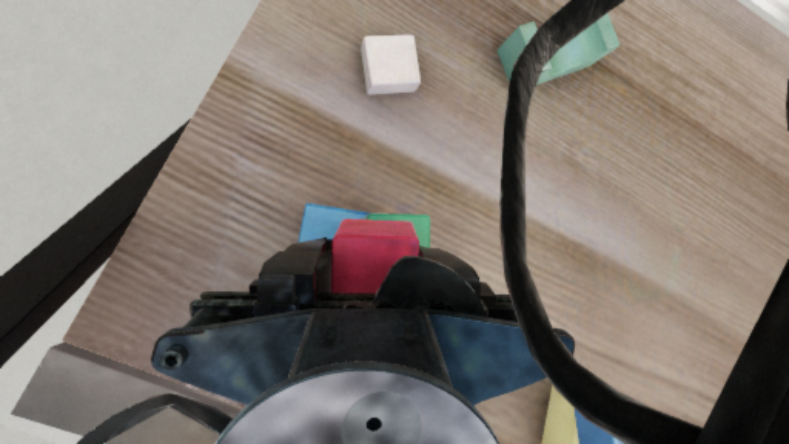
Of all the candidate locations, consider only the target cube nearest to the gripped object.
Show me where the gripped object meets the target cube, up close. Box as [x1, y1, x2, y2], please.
[290, 190, 490, 390]
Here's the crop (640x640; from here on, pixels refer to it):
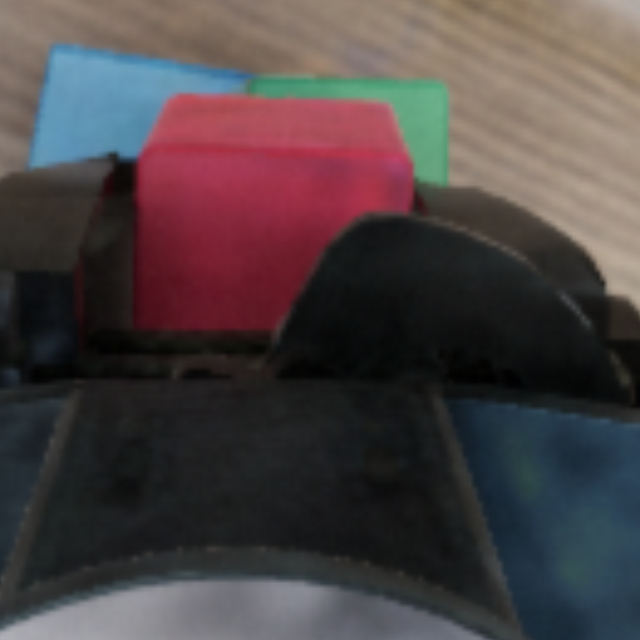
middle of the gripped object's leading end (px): (272,208)
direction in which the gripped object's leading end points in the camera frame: [-0.05, -0.19, 0.98]
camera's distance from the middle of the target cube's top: 17.7 cm
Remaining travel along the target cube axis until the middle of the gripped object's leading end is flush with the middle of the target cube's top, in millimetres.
Hard to tell when looking along the axis: roughly 2 to 21 mm. A side view would help.
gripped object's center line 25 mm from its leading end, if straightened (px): (307,211)
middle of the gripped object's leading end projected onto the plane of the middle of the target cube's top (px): (262,207)
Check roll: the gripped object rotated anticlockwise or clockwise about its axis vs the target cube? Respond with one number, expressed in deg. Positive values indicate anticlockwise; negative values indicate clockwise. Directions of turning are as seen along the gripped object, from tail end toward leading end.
-2
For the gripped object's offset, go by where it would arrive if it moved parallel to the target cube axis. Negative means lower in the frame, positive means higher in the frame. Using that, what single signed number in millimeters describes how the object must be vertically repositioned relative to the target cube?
+3.6 mm
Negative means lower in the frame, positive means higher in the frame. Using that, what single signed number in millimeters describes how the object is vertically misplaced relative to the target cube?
-3.6 mm
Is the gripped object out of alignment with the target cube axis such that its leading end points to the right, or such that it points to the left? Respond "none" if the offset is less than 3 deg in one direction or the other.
right
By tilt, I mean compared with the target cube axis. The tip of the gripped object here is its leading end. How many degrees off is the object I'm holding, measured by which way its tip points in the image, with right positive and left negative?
9°
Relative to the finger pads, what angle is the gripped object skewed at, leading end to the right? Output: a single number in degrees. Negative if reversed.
1
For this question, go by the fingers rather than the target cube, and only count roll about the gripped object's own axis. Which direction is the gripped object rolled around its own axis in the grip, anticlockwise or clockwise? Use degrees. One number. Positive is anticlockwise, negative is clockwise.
-2
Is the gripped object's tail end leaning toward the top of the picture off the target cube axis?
no
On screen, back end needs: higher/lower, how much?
Higher, 15°
